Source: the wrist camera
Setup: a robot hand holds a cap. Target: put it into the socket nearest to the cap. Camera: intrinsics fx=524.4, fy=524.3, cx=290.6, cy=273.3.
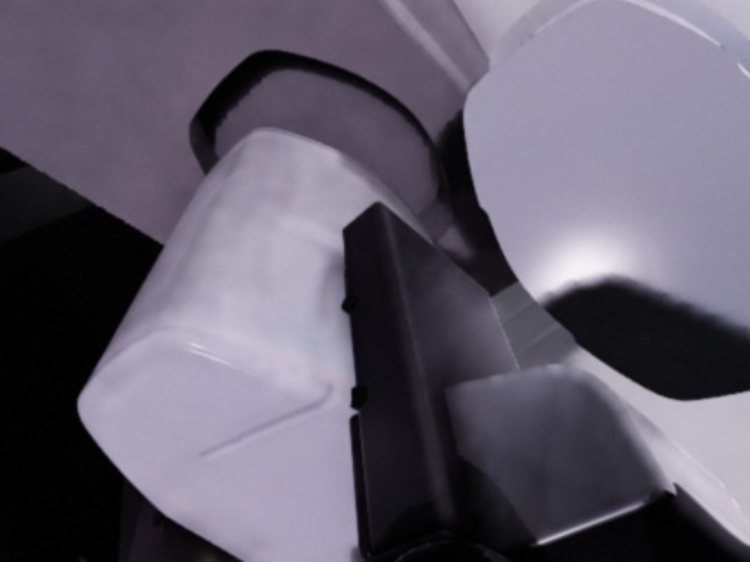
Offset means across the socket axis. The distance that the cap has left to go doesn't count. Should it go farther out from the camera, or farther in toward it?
Farther in toward the camera, 4 mm.
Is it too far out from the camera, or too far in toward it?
Too far out from the camera, 4 mm.
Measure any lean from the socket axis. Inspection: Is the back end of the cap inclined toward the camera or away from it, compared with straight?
The back end is inclined 9° toward the camera.
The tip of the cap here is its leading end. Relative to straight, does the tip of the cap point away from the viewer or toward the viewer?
away
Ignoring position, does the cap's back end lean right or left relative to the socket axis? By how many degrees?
9° left
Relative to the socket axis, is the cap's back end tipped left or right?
Left
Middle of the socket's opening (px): x=330, y=183
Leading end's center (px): x=329, y=249
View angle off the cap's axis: 33°
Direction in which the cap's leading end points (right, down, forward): [0.14, -0.58, 0.80]
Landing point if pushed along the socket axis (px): x=323, y=204
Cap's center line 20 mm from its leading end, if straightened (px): x=341, y=341
